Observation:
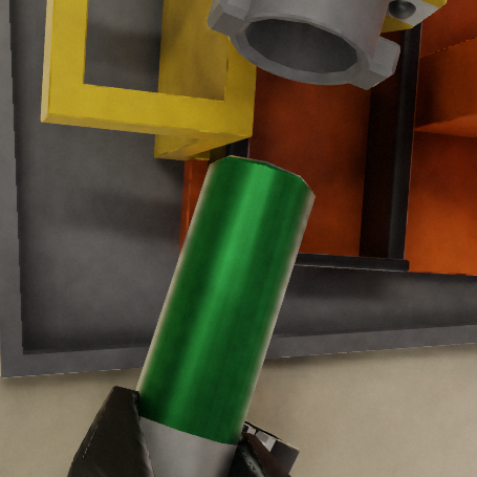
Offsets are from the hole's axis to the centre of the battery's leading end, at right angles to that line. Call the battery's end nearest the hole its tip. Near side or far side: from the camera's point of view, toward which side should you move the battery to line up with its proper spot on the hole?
Near side

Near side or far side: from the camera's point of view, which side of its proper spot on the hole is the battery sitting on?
Far side

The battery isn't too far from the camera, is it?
Yes, it is.

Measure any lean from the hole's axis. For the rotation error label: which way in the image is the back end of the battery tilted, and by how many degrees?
Left, 2°
